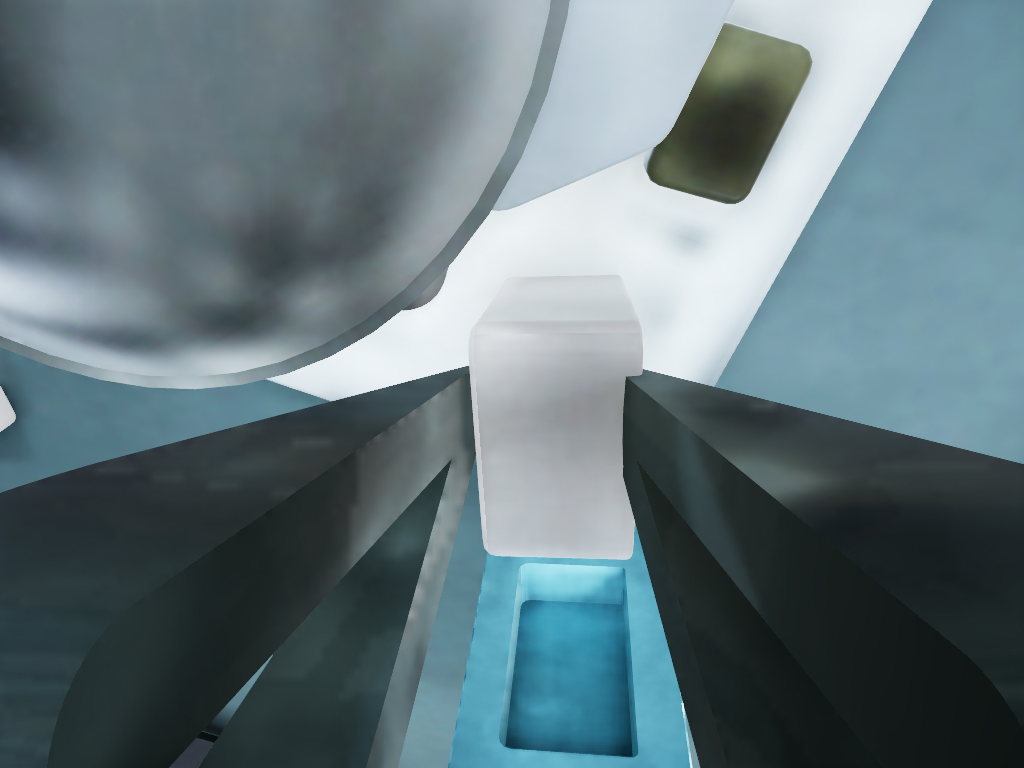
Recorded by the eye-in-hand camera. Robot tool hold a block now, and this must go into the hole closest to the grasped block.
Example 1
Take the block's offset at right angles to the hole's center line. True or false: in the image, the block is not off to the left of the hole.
False

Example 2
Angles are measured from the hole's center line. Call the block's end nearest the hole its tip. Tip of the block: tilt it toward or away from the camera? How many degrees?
Away, 6.1°

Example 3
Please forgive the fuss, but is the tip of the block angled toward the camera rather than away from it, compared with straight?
Yes
